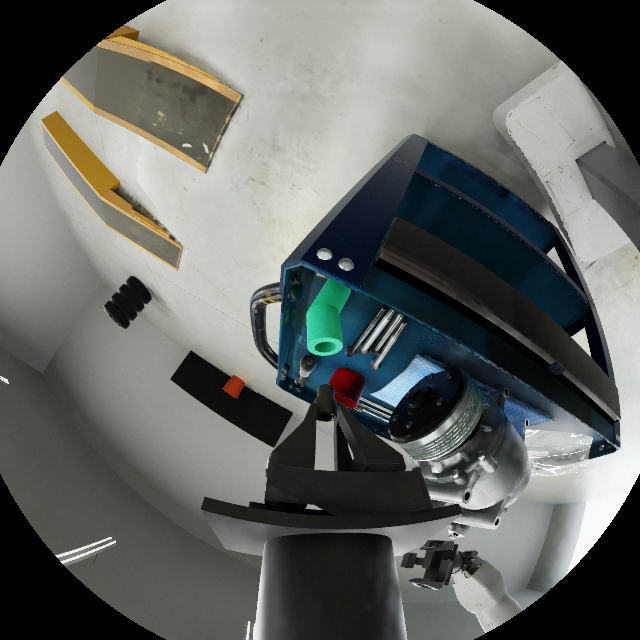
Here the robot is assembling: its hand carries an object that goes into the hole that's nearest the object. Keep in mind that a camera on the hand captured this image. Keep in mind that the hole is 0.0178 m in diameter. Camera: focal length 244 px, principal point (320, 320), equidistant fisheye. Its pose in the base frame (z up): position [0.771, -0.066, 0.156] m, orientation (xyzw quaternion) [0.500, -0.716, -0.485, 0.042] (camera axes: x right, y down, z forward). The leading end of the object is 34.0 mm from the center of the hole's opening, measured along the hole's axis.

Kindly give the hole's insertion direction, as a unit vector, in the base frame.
[0.25, 0.40, -0.88]

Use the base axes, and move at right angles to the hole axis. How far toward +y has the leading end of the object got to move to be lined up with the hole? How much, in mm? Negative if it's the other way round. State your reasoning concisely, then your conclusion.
Move to the right ≈ 1.7 mm, along [-0.44, -0.76, -0.47]
Move further from the camera ≈ -2.5 mm, along [-0.86, 0.51, -0.02]
y: 1.7 × -0.76 + -2.5 × 0.51 = -2.6 mm
Final answer: -2.6

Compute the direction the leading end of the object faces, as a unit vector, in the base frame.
[0.03, 0.43, -0.90]

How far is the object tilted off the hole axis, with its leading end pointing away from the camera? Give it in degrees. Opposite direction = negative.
+12
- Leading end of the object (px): (326, 387)
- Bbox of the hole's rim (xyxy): [314, 341, 336, 352]
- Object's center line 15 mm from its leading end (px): (325, 405)
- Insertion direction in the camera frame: [-0.06, -0.81, 0.59]
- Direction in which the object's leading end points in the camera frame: [0.04, -0.67, 0.74]
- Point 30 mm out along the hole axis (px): (328, 381)
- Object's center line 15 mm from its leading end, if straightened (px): (327, 406)
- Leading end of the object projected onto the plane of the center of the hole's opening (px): (323, 349)
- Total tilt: 13°
